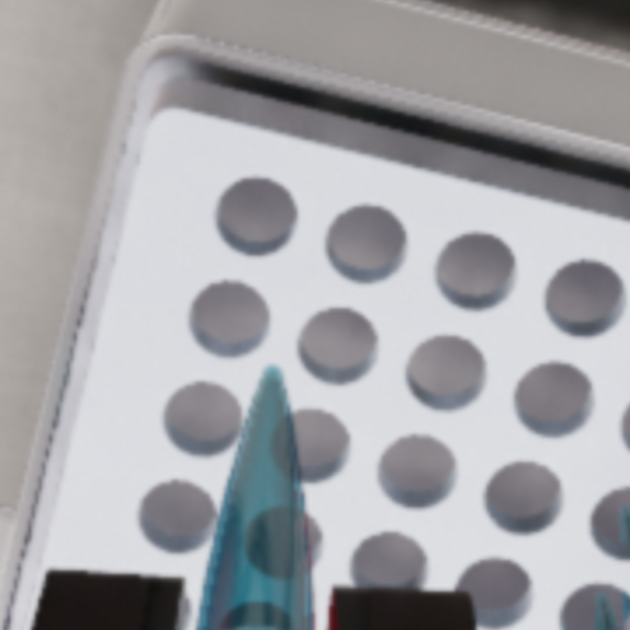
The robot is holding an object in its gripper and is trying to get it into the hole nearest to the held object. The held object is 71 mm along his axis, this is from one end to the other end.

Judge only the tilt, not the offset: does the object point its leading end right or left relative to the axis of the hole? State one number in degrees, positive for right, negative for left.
-1

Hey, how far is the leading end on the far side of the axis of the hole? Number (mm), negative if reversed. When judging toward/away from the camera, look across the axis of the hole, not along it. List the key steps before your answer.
Leading end at (272, 373), hole at (256, 216)
Gap along the axis ≈ 42.4 mm
Pushed straight in, it lands at (290, 202)
Its miss has a component of 17.8 px towards the camera
Scale that way ≈ 10.25 px/mm
Offset = 17.8 / 10.25 = 1.7 mm
Answer: -1.7

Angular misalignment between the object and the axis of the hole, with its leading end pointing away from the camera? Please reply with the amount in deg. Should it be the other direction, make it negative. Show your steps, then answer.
Leading end at (272, 373)
30 mm back along its center line: (262, 533)
If it were straight, that would be at (253, 550)
The difference has a component of 18.4 px towards the camera
At about 14.38 px/mm, that's 18.4 / 14.38 = 1.3 mm
Its tail end leans asin(1.3 / 30) = 2° that way, so its leading end points away from the camera
Answer: 2

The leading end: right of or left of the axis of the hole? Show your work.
Leading end at (272, 373), hole at (256, 216)
Gap along the axis ≈ 42.4 mm
Pushed straight in, it lands at (290, 202)
Its miss has a component of 32.0 px right
Scale that way ≈ 10.79 px/mm
Offset = 32.0 / 10.79 = 3.0 mm
Answer: Right

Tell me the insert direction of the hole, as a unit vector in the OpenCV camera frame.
[0.02, -0.29, 0.96]

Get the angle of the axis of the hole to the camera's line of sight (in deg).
18°

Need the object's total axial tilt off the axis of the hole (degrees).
3°
